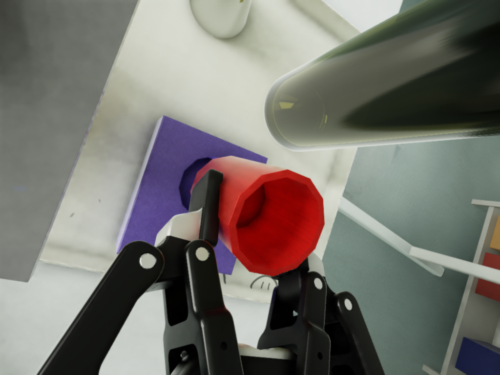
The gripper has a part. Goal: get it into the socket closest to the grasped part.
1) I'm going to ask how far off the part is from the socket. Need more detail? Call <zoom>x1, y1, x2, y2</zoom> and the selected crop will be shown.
<zoom>130, 70, 330, 270</zoom>
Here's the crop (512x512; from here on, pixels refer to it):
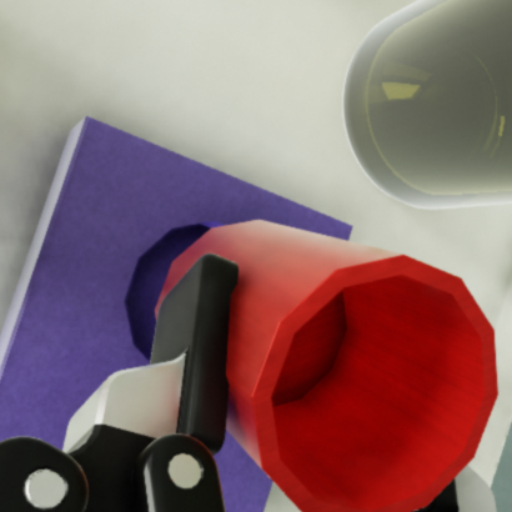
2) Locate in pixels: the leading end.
[248, 313]
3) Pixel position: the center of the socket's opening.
[208, 304]
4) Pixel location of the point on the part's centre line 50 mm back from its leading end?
[340, 369]
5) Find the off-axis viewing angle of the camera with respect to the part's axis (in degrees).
23°
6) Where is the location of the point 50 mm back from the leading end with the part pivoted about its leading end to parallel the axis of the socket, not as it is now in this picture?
[348, 339]
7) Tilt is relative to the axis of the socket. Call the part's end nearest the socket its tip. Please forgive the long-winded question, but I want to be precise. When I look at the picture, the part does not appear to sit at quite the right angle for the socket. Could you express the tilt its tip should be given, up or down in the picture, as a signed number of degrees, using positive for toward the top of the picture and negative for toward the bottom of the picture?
-6°
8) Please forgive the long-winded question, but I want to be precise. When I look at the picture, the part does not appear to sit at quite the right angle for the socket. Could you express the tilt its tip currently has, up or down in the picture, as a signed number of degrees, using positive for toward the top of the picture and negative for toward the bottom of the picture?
+6°
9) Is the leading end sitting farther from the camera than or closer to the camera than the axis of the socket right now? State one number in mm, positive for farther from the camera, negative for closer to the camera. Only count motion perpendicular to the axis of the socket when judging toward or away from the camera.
0.1
